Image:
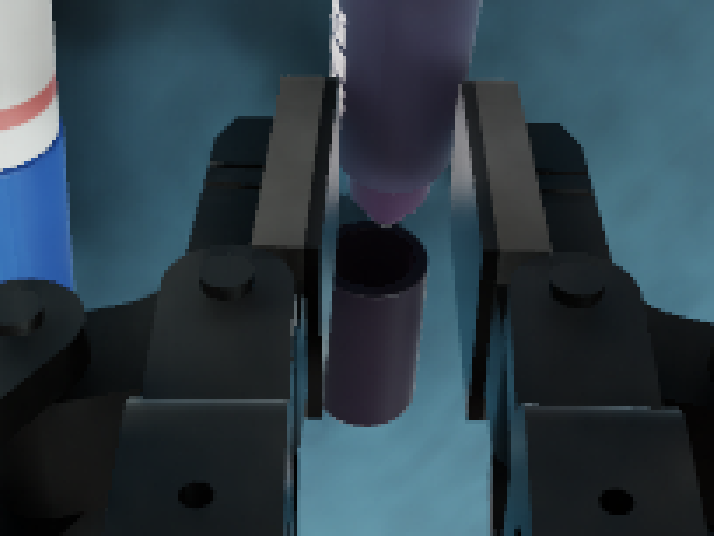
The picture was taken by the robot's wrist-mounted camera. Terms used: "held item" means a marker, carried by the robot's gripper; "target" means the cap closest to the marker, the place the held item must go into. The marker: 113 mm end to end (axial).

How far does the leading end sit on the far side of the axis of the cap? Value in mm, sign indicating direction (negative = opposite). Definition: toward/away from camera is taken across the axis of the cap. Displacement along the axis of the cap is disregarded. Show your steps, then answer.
Leading end at (385, 222), cap at (372, 256)
Gap along the axis ≈ 7.5 mm
Pushed straight in, it lands at (382, 259)
Its miss has a component of 1.7 px to the near side
Scale that way ≈ 4.42 px/mm
Offset = 1.7 / 4.42 = 0.4 mm
=> -0.4
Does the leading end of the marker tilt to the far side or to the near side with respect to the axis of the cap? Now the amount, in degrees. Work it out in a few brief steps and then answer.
If it were straight, the marker would be seen about 48° from end-on
It's seen about 26° from end-on
Its tail end leans 48 - 26 = 22° to the near side, so its leading end points to the far side
=> far side, 22 degrees
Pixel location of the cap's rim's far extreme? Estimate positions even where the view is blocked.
(374, 229)
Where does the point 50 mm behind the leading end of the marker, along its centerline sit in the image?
(403, 34)
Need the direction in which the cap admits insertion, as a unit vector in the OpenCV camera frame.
[-0.05, 0.75, 0.65]
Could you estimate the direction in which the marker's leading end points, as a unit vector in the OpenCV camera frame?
[-0.04, 0.45, 0.89]
